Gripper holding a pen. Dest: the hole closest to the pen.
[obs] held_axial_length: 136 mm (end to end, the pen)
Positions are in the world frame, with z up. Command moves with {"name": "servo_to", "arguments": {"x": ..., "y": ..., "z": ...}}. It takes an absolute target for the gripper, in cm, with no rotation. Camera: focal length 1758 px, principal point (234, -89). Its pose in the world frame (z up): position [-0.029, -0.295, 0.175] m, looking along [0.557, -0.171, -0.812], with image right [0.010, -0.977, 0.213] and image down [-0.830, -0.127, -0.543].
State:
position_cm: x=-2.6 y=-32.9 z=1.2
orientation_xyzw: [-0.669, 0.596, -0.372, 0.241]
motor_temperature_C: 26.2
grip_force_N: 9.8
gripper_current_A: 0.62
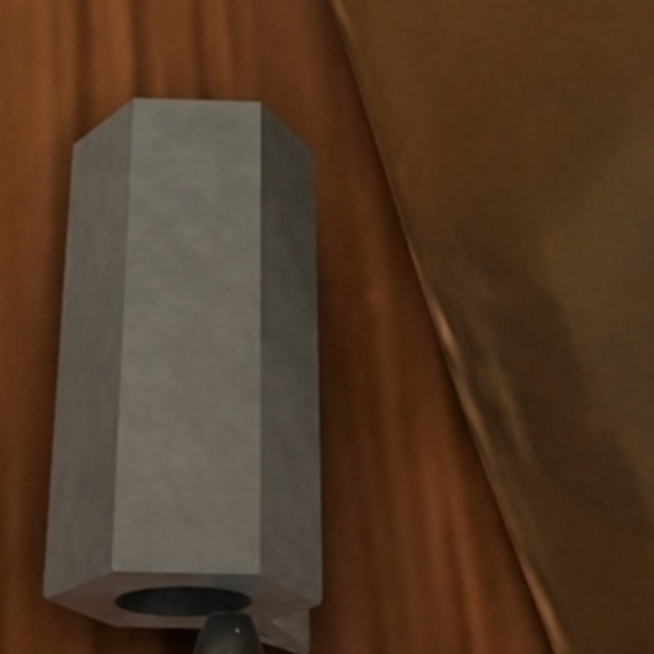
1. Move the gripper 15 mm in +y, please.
{"name": "servo_to", "arguments": {"x": -2.6, "y": -31.4, "z": 1.2}}
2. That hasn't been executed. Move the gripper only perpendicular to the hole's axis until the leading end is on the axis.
{"name": "servo_to", "arguments": {"x": -2.6, "y": -32.5, "z": 1.0}}
